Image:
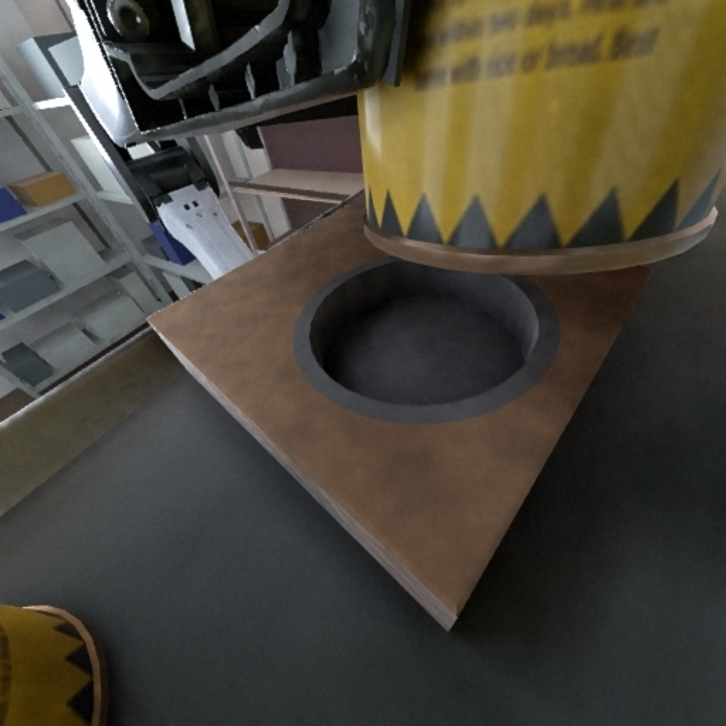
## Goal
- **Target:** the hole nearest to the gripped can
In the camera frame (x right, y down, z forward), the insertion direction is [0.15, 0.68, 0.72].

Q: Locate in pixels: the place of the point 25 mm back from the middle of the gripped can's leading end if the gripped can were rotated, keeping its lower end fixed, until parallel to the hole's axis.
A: [544, 22]

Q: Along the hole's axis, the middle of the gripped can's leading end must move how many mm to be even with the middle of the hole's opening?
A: 23.2 mm

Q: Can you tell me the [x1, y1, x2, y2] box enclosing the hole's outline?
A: [308, 258, 538, 405]

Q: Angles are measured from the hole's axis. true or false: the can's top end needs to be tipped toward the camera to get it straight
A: true

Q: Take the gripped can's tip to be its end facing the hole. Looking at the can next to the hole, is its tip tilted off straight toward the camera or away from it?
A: Its tip is tilted off toward the camera.

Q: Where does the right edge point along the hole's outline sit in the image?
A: [538, 319]

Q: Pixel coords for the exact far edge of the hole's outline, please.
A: [427, 258]

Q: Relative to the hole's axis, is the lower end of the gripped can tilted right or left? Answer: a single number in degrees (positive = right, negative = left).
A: 0

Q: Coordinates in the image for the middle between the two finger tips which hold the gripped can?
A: [579, 3]

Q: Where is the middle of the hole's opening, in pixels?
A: [416, 315]

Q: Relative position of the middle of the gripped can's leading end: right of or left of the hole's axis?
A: Right

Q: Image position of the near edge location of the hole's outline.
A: [399, 404]

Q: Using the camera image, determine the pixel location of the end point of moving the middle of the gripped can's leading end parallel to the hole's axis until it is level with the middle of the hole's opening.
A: [490, 316]
